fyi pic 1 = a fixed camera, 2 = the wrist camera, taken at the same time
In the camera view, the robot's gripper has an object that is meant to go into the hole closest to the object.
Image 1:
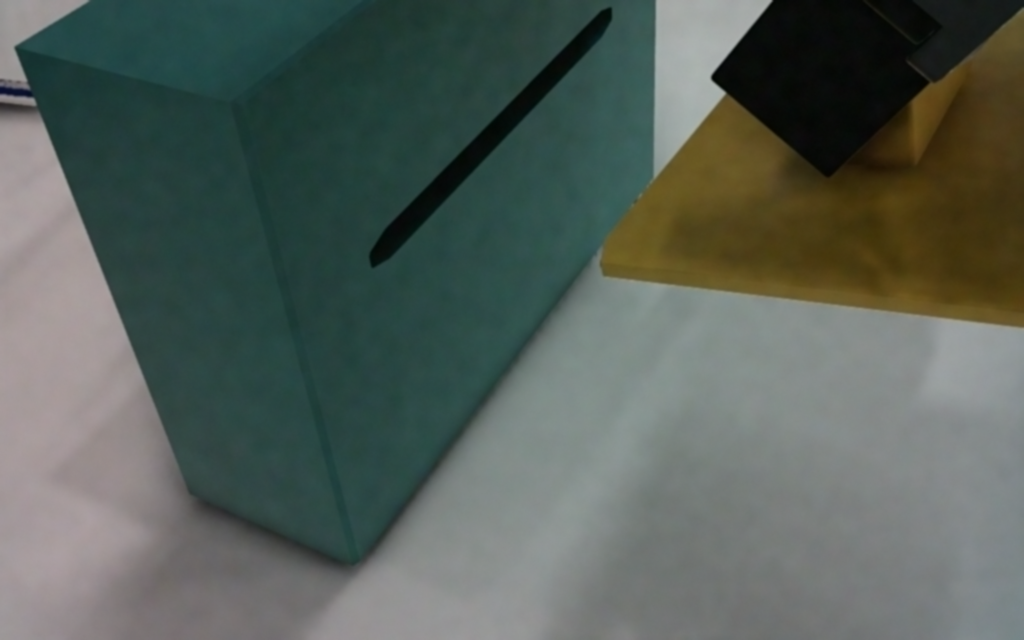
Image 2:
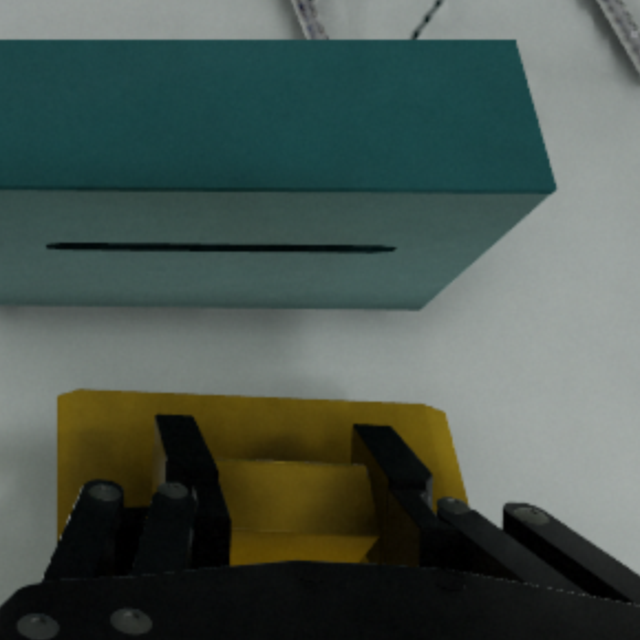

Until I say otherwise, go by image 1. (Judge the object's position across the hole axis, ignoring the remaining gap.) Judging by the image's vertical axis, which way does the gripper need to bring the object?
Down
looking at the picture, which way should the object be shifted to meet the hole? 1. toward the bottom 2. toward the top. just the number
1
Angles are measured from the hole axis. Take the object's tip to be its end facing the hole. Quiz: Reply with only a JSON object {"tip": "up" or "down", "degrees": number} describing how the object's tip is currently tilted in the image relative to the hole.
{"tip": "down", "degrees": 9}
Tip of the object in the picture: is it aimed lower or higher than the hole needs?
lower
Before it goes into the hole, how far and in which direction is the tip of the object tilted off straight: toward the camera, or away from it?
8° away from the camera
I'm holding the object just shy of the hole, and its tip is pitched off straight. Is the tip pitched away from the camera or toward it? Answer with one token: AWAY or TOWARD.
AWAY
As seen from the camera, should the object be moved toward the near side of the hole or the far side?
far
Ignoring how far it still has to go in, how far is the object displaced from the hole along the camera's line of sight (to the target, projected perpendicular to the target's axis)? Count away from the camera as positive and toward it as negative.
-3 mm
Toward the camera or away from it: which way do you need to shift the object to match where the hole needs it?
Away
